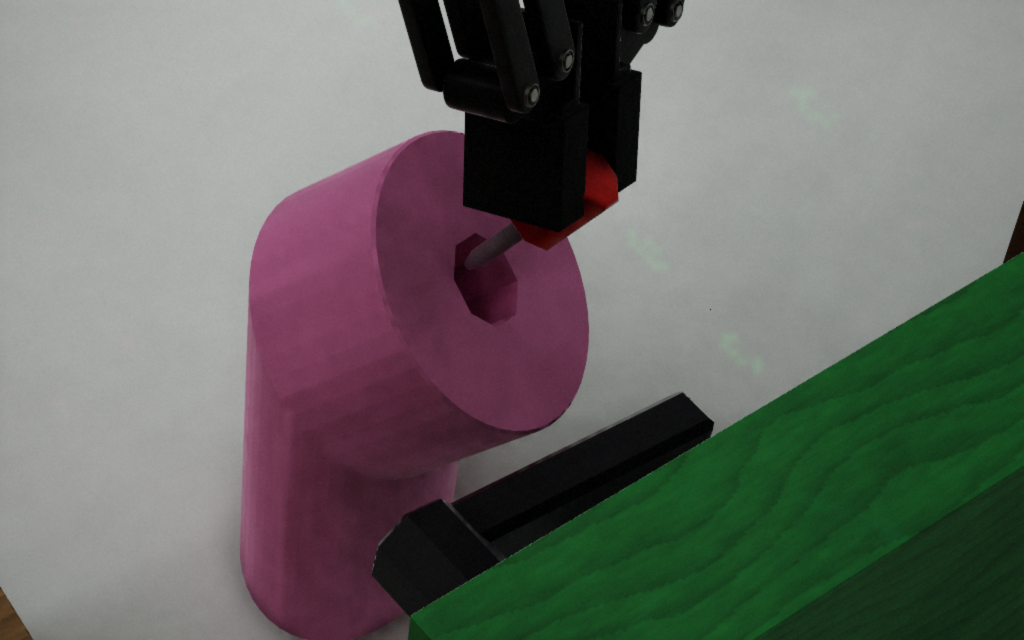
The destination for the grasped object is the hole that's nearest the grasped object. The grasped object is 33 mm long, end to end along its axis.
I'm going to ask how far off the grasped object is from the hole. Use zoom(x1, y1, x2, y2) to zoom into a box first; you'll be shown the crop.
zoom(380, 80, 780, 480)
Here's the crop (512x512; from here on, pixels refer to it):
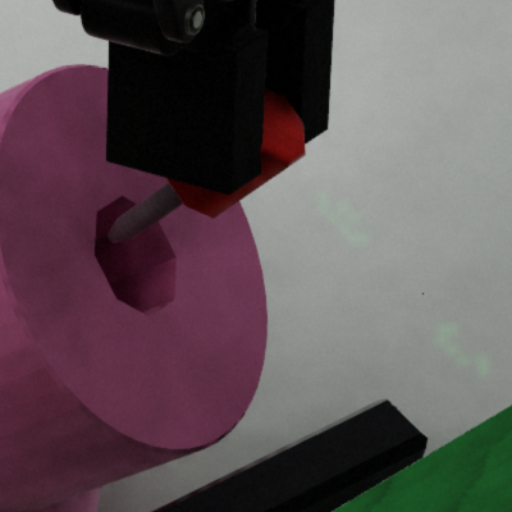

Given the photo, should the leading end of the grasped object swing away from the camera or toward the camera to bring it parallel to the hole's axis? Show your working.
If it were straight, the grasped object would be seen about 52° from end-on
It's seen about 50° from end-on
Its tail end leans 52 - 50 = 2° toward the camera, so its leading end points away from the camera
Answer: Toward

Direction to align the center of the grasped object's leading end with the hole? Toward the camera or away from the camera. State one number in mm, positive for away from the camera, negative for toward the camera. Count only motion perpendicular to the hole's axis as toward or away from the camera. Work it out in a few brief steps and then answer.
Leading end at (111, 238), hole at (136, 256)
Gap along the axis ≈ 3.3 mm
Pushed straight in, it lands at (92, 246)
Its miss has a component of 36.2 px toward the camera
Scale that way ≈ 4.6 px/mm
Offset = 36.2 / 4.6 = 7.9 mm
Answer: 7.9

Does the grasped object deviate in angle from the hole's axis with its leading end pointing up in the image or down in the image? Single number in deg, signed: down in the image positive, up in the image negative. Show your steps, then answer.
Leading end at (111, 238)
30 mm back along its center line: (260, 133)
If it were straight, that would be at (283, 166)
The difference has a component of 39.3 px up in the image
At about 7.9 px/mm, that's 39.3 / 7.9 = 5.0 mm
Its tail end leans asin(5.0 / 30) = 10° that way, so its leading end points down in the image
Answer: 10
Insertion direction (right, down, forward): [-0.74, 0.29, 0.61]
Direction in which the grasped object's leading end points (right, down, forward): [-0.64, 0.43, 0.64]
